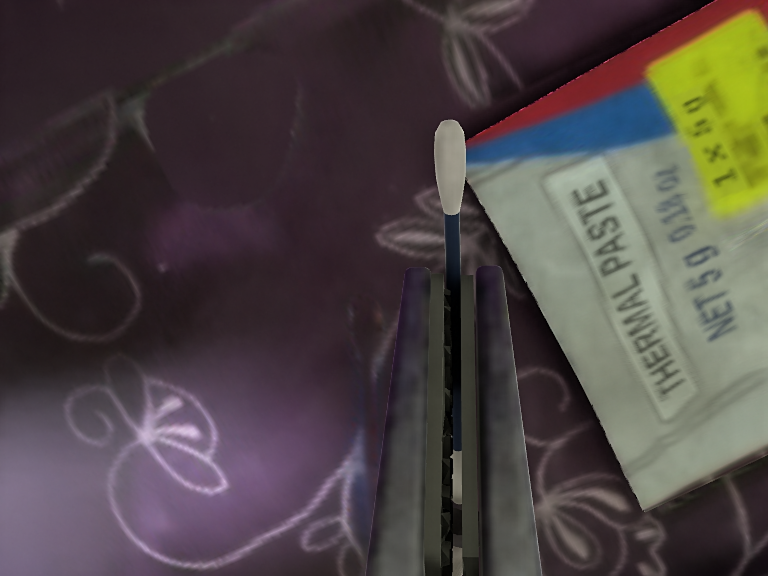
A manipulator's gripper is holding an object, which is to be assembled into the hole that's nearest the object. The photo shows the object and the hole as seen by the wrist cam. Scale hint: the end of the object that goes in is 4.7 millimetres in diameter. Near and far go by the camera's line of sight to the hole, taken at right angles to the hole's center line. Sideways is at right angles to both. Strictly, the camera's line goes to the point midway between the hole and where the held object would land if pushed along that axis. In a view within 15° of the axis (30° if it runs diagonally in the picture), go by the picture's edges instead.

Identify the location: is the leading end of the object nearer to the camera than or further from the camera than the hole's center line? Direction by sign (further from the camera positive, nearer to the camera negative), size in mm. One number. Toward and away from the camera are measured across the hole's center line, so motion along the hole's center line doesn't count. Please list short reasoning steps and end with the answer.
Leading end at [459, 501], hole at [456, 521]
Gap along the axis ≈ 1.6 mm
Pushed straight in, it lands at [456, 506]
Its miss has a component of 12.6 px further from the camera
Scale that way ≈ 3.74 px/mm
Offset = 12.6 / 3.74 = 3.4 mm
Final answer: 3.4
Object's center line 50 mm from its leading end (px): [453, 293]
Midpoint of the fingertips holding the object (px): [454, 321]
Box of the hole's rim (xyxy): [441, 507, 472, 535]
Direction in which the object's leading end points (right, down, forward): [0.07, 0.80, 0.59]
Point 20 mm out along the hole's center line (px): [496, 452]
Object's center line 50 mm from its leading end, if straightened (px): [570, 306]
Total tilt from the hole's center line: 22°
